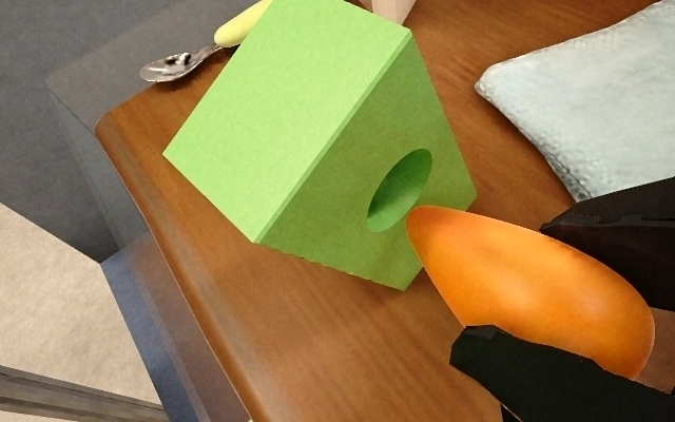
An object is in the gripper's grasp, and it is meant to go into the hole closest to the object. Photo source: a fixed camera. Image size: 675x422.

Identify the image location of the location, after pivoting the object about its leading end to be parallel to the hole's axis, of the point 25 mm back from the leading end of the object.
(489, 270)

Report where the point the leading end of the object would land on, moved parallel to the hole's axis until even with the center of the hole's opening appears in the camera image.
(401, 208)

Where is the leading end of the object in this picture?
(408, 213)

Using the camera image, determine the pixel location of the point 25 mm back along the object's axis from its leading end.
(488, 271)

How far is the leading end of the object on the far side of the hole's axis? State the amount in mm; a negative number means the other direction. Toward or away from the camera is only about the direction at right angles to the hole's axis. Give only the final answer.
+6.7

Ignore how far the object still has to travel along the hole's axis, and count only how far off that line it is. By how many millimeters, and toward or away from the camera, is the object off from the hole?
6.7 mm away from the camera.

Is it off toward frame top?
No

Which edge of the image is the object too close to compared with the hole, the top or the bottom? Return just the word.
bottom

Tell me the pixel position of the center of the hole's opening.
(400, 191)

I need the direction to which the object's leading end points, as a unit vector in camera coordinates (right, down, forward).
[-0.69, -0.56, 0.47]

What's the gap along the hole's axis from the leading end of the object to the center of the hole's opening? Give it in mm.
2.7 mm

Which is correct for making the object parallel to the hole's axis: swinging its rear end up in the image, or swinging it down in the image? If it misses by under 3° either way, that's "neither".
neither

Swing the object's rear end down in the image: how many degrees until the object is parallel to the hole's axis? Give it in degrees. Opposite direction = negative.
-1

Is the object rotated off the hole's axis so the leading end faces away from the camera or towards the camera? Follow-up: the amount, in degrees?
Towards, 1°

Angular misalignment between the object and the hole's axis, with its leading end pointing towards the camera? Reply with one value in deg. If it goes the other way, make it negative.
+1
